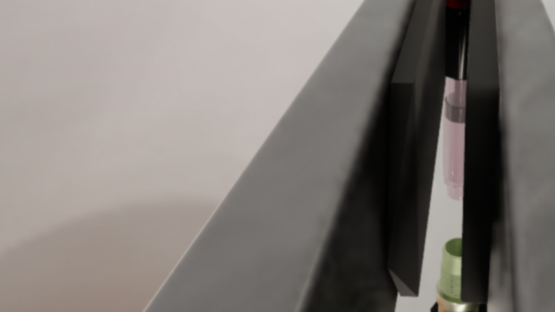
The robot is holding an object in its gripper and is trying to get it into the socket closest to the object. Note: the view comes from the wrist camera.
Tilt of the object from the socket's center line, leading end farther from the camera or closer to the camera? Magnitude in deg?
13° farther
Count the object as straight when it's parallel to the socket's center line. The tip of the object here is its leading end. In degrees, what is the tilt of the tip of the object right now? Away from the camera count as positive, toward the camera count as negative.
+13°
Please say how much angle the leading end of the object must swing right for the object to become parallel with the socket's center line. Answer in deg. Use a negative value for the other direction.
0
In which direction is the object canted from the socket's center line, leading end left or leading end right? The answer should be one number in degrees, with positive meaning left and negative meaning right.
0
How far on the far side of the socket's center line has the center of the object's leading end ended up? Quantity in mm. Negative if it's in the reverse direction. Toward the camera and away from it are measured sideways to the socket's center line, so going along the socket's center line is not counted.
-6.0
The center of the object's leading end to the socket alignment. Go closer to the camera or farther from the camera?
farther
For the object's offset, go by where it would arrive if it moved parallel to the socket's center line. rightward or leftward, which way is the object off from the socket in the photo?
leftward
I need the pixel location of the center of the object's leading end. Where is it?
(459, 191)
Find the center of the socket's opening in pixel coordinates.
(460, 247)
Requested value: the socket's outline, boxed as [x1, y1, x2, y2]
[445, 238, 475, 256]
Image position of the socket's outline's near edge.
(460, 256)
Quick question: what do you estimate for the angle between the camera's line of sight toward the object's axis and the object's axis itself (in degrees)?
49
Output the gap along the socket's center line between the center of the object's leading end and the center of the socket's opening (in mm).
17.3
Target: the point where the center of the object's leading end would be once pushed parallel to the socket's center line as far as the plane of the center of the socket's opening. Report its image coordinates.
(457, 263)
